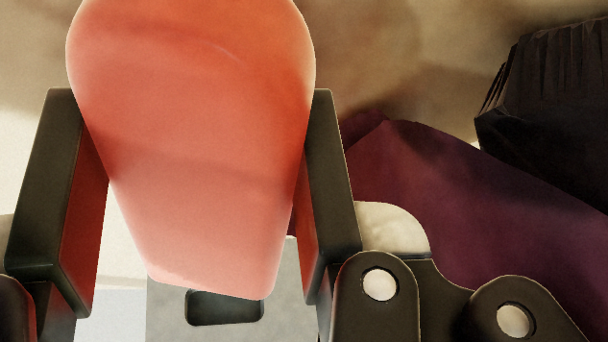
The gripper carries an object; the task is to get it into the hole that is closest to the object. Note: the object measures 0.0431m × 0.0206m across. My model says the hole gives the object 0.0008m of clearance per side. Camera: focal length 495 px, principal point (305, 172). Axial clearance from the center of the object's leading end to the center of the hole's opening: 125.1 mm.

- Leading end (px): (214, 262)
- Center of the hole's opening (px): (224, 304)
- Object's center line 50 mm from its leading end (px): (208, 197)
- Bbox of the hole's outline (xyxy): [184, 282, 264, 326]
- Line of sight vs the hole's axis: 5°
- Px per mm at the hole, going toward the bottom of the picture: 1.8
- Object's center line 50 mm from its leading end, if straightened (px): (212, 227)
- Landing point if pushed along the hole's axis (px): (216, 299)
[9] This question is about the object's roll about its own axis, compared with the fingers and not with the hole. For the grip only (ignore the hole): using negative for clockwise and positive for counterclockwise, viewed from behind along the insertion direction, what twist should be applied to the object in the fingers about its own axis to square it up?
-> 14°
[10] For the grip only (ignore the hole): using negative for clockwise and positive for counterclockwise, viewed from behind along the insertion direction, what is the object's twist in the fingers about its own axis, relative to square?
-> -14°
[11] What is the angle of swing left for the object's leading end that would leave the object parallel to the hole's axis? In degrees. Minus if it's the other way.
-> +2
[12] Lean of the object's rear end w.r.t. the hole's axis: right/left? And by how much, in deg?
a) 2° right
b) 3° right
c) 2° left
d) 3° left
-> c
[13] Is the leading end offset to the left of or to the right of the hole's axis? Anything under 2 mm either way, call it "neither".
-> Left
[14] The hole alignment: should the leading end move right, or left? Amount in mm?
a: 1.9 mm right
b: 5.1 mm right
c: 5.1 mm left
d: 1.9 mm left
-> b
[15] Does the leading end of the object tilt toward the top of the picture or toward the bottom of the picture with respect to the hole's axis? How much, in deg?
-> Down, 9°
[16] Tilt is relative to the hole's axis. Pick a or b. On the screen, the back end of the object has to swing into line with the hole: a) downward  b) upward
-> a
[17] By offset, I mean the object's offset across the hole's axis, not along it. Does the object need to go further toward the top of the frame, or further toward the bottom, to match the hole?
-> Further toward the bottom
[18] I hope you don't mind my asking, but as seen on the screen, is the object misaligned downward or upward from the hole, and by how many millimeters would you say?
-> Upward, 2.7 mm
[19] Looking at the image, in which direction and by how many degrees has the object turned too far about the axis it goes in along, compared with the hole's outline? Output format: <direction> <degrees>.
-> clockwise 14
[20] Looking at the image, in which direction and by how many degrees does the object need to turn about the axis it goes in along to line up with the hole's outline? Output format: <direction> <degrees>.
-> counterclockwise 14
